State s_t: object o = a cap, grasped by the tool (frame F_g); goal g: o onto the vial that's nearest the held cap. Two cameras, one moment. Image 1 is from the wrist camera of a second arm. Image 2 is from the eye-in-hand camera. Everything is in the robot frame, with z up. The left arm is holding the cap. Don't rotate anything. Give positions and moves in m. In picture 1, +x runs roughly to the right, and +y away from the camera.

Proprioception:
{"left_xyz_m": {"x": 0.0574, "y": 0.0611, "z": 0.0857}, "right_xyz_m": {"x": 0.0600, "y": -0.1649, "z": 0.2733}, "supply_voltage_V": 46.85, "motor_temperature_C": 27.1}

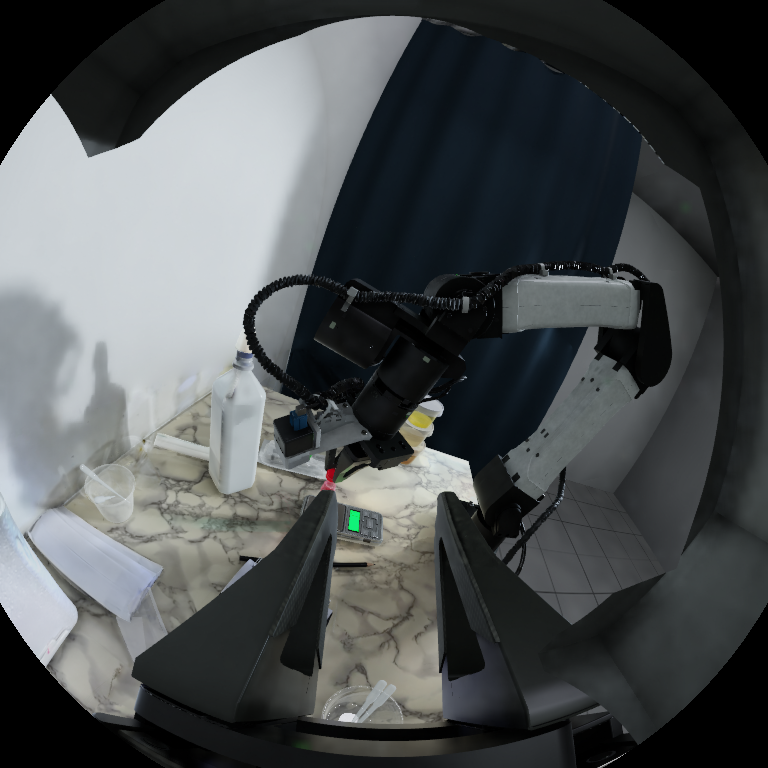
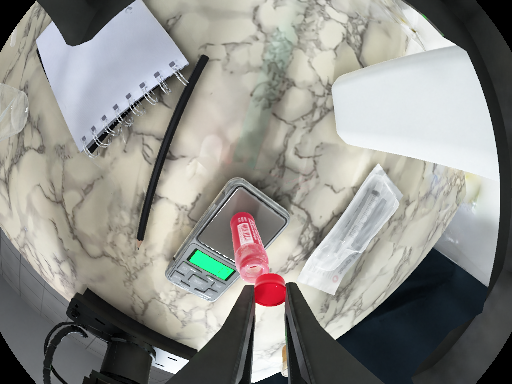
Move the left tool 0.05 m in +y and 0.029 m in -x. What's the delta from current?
{"x": -0.0290, "y": 0.0500, "z": 0.0000}
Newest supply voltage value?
46.85 V
